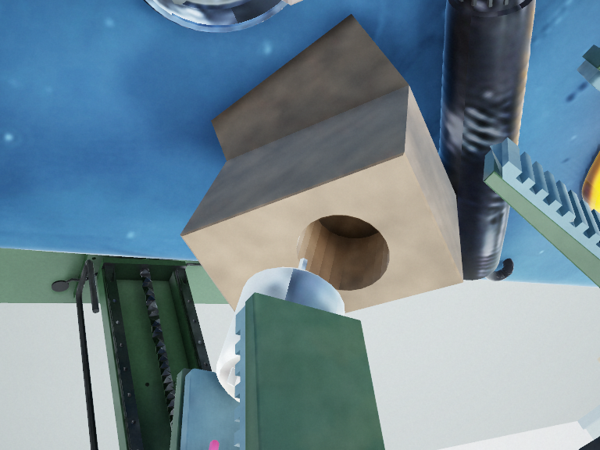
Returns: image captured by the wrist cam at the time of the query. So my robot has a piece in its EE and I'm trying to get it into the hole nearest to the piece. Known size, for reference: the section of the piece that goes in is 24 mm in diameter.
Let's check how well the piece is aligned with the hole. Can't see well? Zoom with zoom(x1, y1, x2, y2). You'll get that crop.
zoom(180, 70, 460, 350)
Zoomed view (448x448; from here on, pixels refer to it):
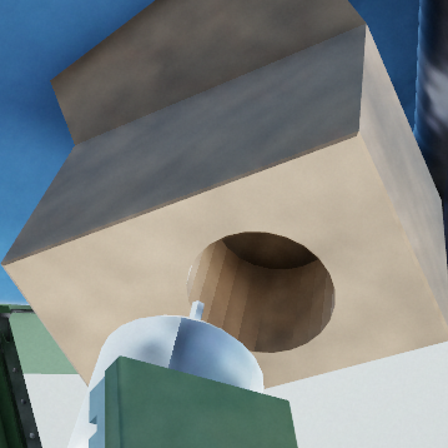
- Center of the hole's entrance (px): (259, 294)
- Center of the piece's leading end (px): (198, 305)
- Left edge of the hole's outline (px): (187, 276)
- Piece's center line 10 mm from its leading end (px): (186, 353)
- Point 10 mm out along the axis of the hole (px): (252, 329)
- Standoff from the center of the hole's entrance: 19 mm
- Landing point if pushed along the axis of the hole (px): (217, 238)

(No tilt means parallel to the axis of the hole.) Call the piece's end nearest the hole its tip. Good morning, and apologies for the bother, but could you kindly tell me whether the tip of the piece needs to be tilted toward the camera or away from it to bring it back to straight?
Away

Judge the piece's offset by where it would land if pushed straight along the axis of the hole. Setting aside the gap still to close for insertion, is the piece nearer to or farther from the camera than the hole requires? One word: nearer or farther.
nearer

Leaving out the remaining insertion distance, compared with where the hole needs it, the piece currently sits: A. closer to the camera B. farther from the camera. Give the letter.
A

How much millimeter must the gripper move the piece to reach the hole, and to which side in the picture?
9 mm to the right

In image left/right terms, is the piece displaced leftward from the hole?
Yes
